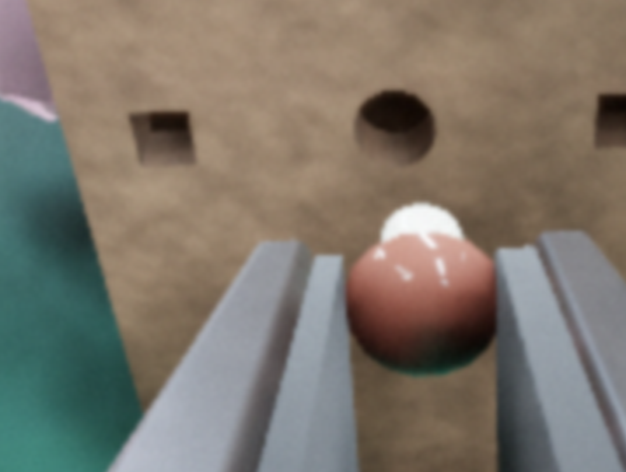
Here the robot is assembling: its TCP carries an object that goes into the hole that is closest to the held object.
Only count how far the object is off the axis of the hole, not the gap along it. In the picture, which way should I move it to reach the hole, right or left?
left
